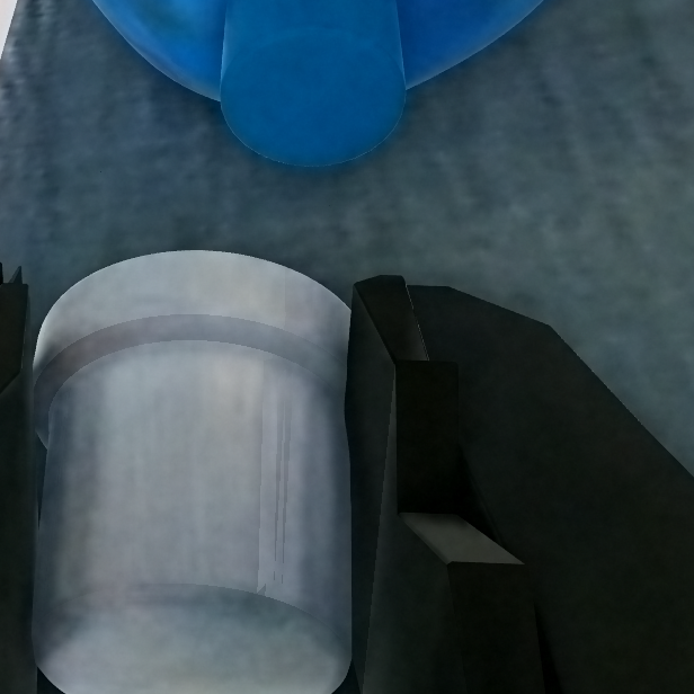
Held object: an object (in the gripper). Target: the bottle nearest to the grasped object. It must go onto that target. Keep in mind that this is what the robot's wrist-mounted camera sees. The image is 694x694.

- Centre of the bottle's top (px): (311, 102)
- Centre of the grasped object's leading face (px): (203, 358)
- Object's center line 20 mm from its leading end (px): (190, 613)
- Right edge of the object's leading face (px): (370, 363)
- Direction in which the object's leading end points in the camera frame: [0.06, -0.67, 0.74]
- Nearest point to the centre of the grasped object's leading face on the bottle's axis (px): (314, 284)
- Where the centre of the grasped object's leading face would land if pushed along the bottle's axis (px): (216, 179)
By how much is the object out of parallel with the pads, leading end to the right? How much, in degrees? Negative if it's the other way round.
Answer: +0.9
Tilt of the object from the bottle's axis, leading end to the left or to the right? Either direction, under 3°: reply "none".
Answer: none
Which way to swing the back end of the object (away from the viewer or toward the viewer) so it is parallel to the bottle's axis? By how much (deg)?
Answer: Away, 1.1°
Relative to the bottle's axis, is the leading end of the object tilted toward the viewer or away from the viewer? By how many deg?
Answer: Away, 1.1°
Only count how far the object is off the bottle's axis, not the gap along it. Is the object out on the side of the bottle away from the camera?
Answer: Yes
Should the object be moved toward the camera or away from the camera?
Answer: toward the camera
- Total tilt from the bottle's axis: 1.6°
